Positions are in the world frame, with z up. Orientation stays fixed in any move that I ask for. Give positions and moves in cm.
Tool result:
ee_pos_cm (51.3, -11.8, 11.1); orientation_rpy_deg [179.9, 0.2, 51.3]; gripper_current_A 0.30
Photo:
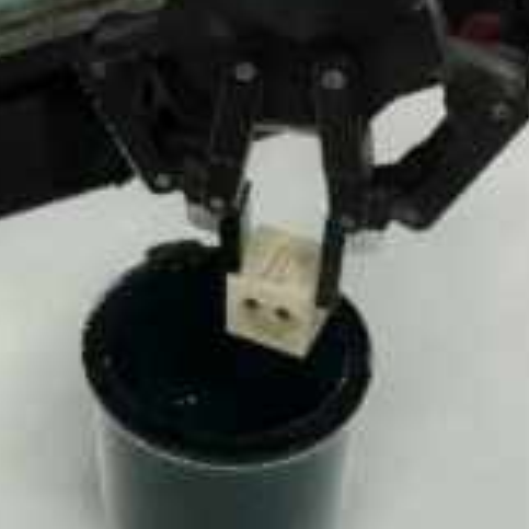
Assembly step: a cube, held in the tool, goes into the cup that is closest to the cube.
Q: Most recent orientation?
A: [179.9, 0.2, 51.3]

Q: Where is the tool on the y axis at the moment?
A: -11.8
